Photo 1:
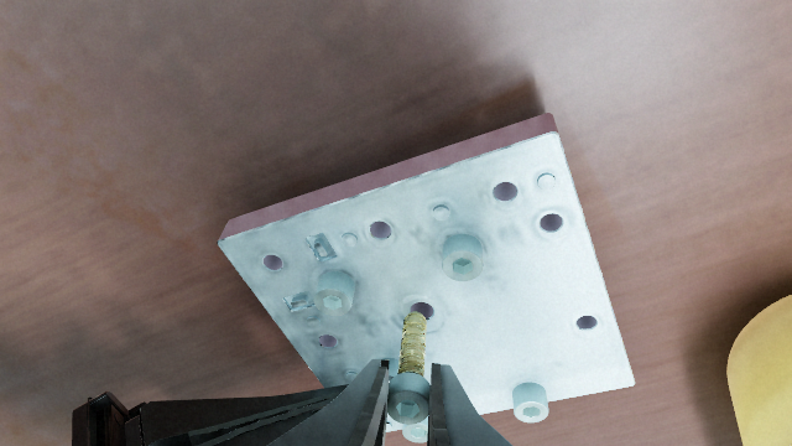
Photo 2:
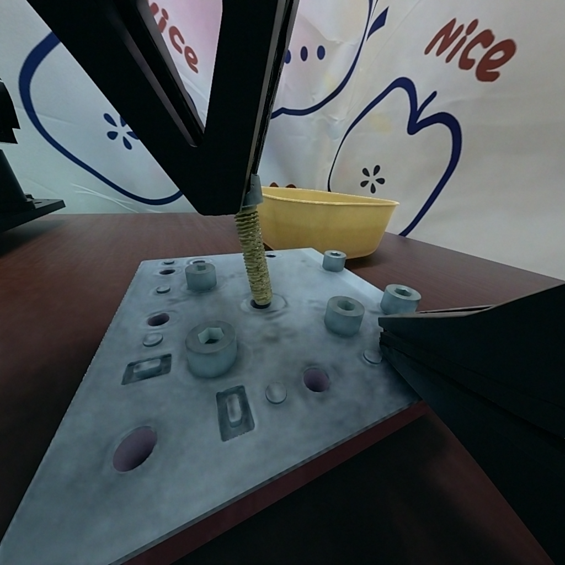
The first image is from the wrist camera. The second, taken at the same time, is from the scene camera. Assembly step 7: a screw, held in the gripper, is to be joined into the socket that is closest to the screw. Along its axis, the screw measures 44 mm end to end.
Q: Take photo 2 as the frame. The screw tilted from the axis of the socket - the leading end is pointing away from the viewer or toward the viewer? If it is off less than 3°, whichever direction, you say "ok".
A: ok
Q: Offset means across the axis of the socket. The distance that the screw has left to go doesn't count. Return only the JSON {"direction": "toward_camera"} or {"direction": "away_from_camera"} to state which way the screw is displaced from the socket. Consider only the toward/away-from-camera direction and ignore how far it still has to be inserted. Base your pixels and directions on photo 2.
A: {"direction": "toward_camera"}
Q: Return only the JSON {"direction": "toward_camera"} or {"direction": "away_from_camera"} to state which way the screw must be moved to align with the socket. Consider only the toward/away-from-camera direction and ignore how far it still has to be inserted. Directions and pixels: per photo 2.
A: {"direction": "away_from_camera"}
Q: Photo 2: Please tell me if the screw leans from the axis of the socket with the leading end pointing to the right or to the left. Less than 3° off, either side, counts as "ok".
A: right
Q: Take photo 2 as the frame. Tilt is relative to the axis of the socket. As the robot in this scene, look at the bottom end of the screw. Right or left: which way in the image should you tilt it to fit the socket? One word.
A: left
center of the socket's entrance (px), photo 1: x=421, y=311
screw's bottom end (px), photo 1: x=414, y=319
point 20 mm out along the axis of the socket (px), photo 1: x=418, y=356
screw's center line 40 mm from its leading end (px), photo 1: x=408, y=400
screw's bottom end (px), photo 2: x=263, y=301
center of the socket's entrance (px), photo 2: x=260, y=302
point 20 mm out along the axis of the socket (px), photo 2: x=261, y=256
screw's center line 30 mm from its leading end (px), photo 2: x=247, y=223
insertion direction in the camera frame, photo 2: [-0.06, 0.88, 0.47]
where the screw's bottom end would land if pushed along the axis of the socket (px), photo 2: x=263, y=306
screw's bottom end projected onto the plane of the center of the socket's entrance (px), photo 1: x=415, y=314
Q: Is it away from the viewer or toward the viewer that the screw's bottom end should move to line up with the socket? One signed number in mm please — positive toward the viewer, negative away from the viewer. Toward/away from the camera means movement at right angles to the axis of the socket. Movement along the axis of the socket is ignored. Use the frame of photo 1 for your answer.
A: 1.6
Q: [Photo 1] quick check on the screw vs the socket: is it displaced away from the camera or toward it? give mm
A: away from the camera, 1.6 mm
